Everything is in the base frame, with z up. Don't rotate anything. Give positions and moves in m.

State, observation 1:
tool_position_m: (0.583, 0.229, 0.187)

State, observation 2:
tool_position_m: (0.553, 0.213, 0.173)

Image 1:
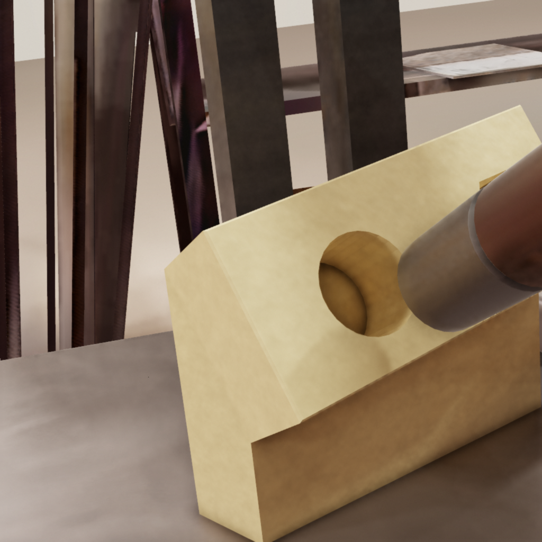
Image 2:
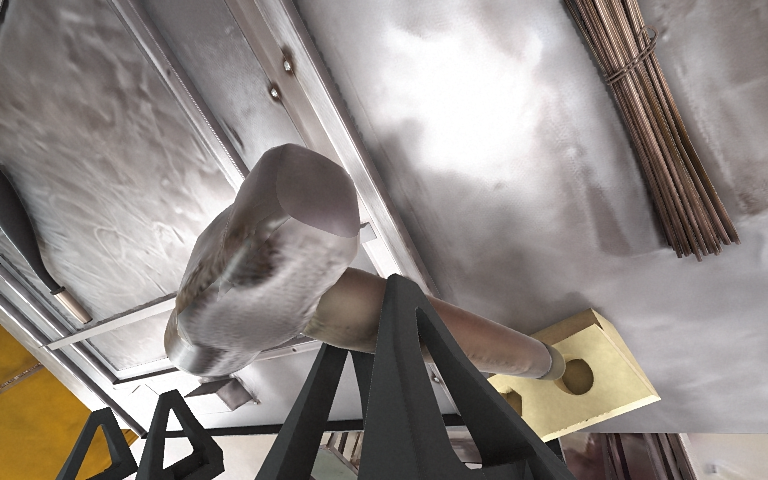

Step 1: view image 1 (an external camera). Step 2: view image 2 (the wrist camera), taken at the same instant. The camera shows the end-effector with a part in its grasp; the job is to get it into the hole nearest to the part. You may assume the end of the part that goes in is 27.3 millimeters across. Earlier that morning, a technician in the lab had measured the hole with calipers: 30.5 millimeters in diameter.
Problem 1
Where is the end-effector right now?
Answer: (0.553, 0.213, 0.173)
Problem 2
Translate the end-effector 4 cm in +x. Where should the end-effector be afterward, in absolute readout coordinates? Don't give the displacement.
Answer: (0.593, 0.213, 0.173)
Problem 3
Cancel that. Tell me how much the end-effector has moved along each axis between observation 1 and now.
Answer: (-0.030, -0.016, -0.014)
